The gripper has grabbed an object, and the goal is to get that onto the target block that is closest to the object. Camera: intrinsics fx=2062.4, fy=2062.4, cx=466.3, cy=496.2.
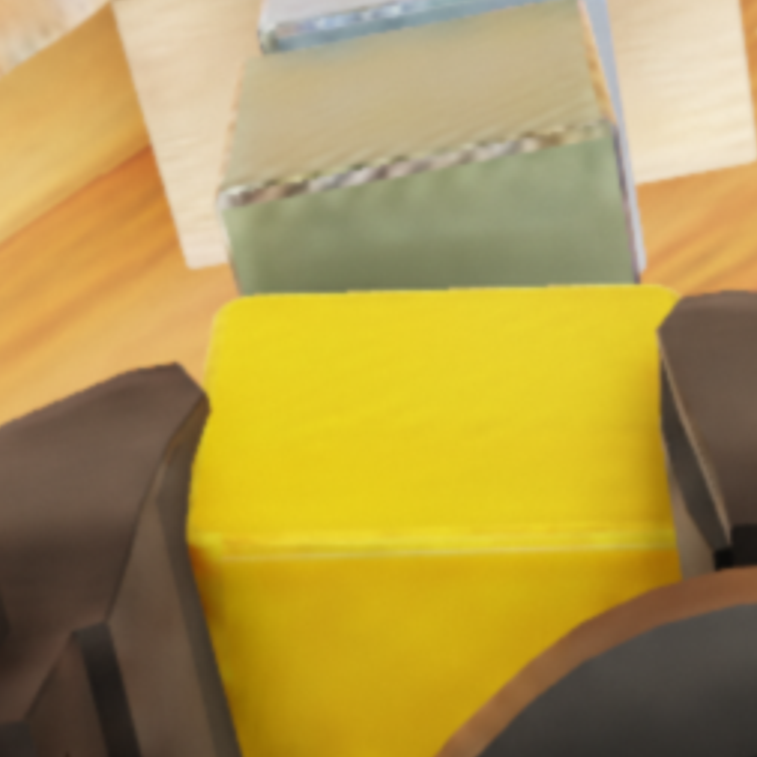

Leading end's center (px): [453, 488]
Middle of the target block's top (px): [450, 337]
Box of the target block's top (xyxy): [207, 117, 674, 534]
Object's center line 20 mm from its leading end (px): [461, 669]
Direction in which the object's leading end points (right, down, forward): [-0.03, -0.52, 0.86]
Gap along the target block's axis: 24.6 mm
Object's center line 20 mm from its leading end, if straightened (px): [464, 672]
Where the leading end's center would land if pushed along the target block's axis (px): [444, 318]
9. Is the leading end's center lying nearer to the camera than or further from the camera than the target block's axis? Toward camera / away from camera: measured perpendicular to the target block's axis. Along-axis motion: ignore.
Nearer
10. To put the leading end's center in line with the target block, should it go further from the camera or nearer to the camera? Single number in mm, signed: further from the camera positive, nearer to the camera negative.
1.7
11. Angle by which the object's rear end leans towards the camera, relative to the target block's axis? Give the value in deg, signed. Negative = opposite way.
0.5
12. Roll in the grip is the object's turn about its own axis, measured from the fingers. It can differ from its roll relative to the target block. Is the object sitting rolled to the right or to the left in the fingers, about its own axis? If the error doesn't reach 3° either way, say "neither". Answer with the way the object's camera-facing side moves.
Right
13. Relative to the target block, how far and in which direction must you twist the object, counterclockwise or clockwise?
Twist it 9.6° counterclockwise.
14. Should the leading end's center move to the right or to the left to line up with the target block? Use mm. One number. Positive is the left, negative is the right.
-0.4
